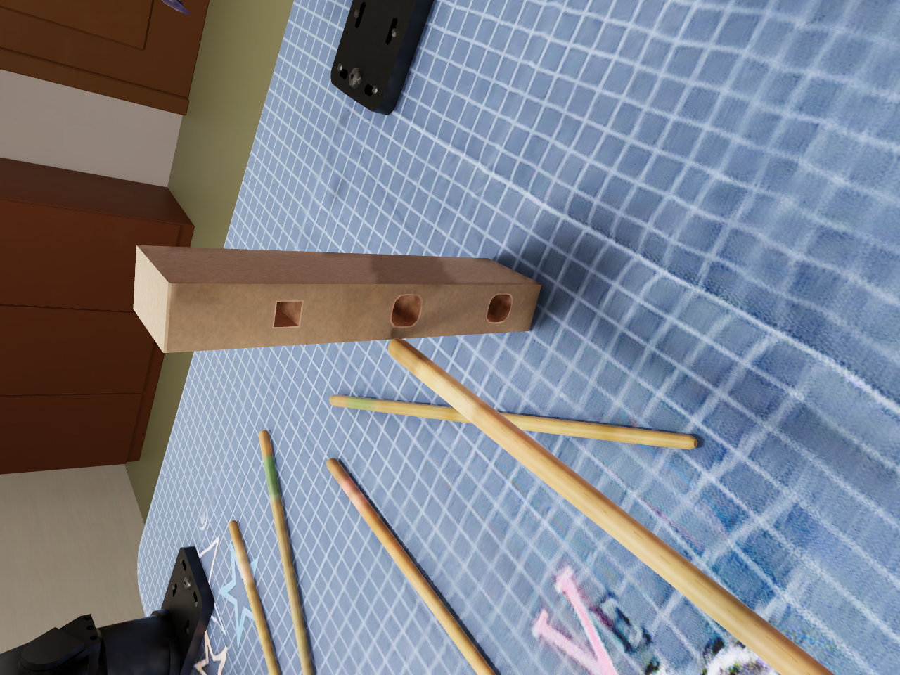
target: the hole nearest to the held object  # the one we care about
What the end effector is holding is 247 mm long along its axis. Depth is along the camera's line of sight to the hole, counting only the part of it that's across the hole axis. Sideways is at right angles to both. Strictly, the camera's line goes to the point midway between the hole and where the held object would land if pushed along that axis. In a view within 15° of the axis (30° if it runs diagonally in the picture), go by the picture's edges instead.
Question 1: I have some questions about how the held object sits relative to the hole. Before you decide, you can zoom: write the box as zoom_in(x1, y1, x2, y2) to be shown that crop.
zoom_in(300, 280, 430, 410)
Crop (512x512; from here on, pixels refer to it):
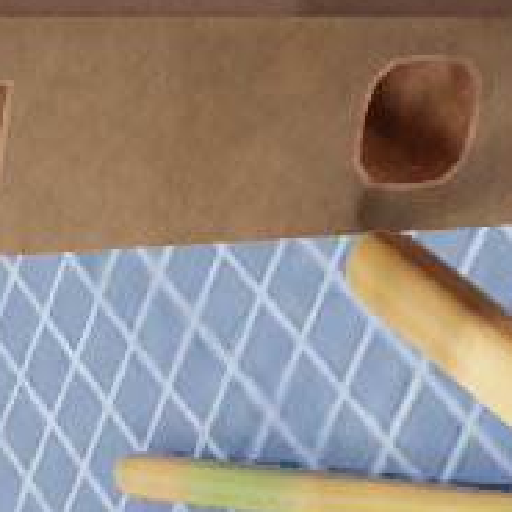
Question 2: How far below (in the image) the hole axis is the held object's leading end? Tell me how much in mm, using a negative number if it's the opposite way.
13.1
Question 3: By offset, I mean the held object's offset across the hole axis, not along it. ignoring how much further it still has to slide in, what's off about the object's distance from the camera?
it's too close
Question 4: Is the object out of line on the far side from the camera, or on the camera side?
On the camera side, 2.6 mm.
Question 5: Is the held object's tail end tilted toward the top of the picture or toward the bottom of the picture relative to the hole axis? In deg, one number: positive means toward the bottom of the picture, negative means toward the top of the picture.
1
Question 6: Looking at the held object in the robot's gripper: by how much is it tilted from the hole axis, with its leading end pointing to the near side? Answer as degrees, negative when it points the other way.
-1
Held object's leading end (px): (368, 255)
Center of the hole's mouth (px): (418, 122)
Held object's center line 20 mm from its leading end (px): (484, 347)
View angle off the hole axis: 41°
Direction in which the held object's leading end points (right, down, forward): [-0.57, -0.40, 0.72]
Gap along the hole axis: 8.3 mm
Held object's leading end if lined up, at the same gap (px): (466, 154)
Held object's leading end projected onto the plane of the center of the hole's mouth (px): (323, 220)
